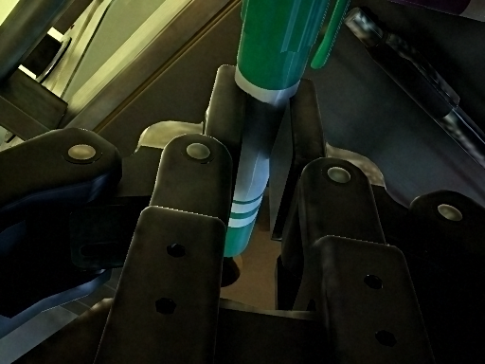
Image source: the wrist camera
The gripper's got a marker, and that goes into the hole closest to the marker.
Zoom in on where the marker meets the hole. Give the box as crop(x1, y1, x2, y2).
crop(130, 150, 300, 320)
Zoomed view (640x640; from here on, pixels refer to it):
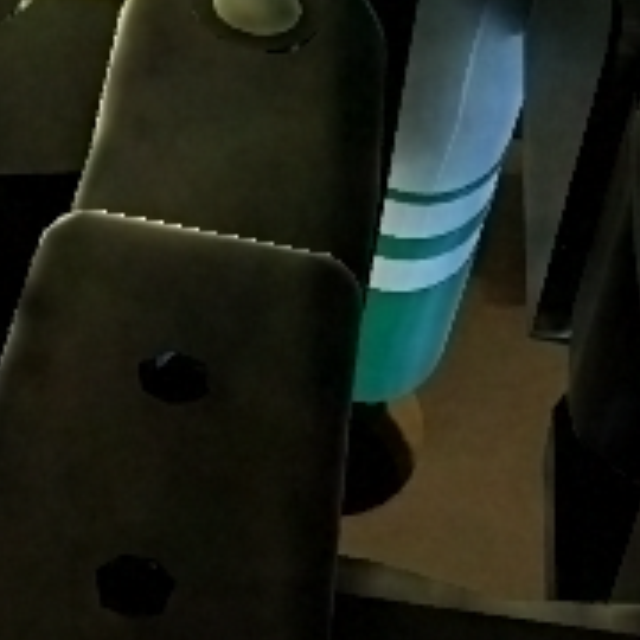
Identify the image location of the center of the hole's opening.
[333, 428]
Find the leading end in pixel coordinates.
[365, 330]
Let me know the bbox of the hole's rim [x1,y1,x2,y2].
[242, 343, 423, 516]
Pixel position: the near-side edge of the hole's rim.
[308, 513]
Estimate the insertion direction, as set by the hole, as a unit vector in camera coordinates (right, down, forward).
[-0.13, 0.46, 0.88]
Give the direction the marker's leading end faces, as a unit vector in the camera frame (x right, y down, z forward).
[-0.13, 0.52, 0.85]
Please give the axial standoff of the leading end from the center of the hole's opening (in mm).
14.5 mm
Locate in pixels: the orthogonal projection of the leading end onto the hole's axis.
[349, 374]
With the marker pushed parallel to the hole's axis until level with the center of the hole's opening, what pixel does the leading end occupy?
[348, 386]
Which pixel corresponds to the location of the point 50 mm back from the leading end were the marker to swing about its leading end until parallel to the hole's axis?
[443, 63]
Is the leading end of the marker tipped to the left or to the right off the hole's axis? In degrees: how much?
Right, 1°
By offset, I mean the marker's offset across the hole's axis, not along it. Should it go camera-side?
Yes.
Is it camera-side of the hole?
No.
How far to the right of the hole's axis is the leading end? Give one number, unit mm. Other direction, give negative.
0.2
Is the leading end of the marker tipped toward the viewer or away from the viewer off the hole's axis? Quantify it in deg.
Toward, 4°
